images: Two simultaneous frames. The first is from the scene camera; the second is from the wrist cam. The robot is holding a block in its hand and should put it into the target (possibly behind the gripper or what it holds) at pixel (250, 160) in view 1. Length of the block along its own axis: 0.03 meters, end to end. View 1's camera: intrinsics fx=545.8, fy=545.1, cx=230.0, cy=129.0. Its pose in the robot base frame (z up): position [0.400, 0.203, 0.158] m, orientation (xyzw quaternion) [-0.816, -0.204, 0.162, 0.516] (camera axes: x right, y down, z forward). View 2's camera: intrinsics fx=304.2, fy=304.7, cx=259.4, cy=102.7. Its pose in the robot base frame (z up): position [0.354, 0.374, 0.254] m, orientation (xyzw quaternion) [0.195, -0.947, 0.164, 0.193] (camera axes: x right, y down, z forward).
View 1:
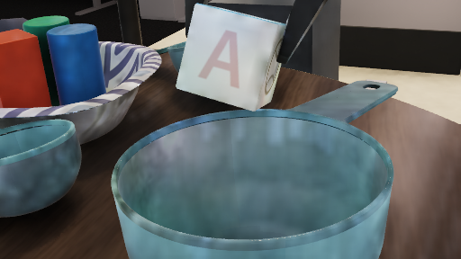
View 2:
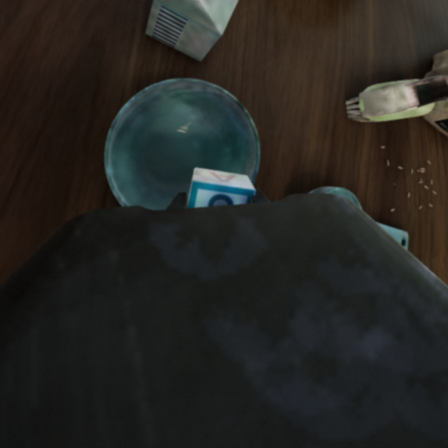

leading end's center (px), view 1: (225, 95)
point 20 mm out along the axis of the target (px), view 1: (248, 104)
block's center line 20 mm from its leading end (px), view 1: (238, 42)
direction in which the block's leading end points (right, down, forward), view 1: [-0.24, 0.94, 0.22]
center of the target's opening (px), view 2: (191, 150)
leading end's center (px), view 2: (216, 198)
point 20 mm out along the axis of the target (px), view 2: (199, 146)
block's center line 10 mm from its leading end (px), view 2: (217, 203)
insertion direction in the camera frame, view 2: [-0.43, 0.24, 0.87]
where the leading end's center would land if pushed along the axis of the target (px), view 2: (210, 197)
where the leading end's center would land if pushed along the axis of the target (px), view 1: (227, 126)
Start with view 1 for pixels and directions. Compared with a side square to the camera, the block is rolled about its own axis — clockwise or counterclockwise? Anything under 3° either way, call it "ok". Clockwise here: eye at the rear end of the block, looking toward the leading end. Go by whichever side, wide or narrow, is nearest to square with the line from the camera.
clockwise
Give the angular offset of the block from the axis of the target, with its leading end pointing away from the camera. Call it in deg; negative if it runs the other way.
-12
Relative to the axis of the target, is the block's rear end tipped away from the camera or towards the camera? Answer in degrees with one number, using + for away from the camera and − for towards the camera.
+12
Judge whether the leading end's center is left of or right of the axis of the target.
left
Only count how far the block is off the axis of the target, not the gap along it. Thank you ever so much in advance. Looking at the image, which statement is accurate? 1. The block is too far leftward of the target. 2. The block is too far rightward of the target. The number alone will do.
1
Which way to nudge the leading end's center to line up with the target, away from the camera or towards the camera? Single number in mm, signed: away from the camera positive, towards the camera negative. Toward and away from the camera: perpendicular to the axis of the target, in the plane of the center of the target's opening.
-28
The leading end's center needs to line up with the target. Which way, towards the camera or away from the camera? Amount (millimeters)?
28 mm towards
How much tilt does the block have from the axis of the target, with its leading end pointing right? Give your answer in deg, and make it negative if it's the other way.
-17
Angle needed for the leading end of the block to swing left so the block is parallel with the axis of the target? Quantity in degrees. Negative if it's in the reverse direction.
-17
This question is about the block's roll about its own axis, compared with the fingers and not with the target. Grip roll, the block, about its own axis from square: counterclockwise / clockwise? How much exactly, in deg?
12° clockwise
